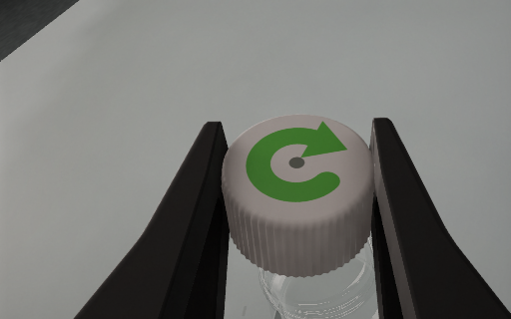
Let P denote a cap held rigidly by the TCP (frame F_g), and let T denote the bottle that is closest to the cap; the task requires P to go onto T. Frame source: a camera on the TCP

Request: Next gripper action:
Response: Tilt the cap's top 13° to the left and 5° further from the camera, pivoting on its bottom. Shift the cap 1 mm to the left. Then guide it straight on.
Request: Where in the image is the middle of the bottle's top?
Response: [313, 254]
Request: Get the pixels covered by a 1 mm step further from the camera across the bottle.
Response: 3.4
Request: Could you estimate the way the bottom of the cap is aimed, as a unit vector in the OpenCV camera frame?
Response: [0.08, 0.69, 0.72]
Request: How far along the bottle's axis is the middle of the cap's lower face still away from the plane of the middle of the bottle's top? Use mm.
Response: 14 mm
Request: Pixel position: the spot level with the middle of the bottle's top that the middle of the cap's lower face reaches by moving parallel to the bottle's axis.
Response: [315, 252]
